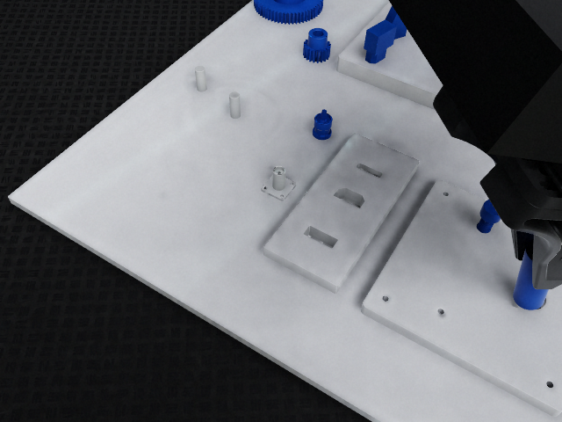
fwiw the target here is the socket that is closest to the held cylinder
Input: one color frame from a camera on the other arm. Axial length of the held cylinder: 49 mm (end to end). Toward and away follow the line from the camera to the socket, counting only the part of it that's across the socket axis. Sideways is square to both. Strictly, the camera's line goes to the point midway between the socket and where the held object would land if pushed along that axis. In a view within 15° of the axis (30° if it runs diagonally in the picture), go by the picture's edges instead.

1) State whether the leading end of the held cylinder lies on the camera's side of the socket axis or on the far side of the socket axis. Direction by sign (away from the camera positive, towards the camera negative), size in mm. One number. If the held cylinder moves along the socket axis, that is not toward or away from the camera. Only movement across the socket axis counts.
-5

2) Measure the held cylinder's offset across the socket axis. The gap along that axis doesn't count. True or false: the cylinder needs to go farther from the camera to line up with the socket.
True

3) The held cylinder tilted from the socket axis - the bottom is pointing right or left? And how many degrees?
8° right

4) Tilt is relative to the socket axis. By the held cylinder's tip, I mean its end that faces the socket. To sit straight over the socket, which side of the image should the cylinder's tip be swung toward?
Left

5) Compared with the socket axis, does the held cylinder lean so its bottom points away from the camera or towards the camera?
away

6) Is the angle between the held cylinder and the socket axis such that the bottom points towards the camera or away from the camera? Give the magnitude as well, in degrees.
11° away
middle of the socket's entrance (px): [530, 295]
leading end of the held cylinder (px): [528, 297]
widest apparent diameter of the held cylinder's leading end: 32 px
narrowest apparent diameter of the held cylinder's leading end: 25 px
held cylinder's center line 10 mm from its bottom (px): [531, 288]
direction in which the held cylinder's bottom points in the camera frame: [0.20, 0.58, 0.79]
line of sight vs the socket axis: 39°
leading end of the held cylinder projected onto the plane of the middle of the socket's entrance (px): [525, 301]
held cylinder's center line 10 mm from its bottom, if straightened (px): [535, 287]
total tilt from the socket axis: 13°
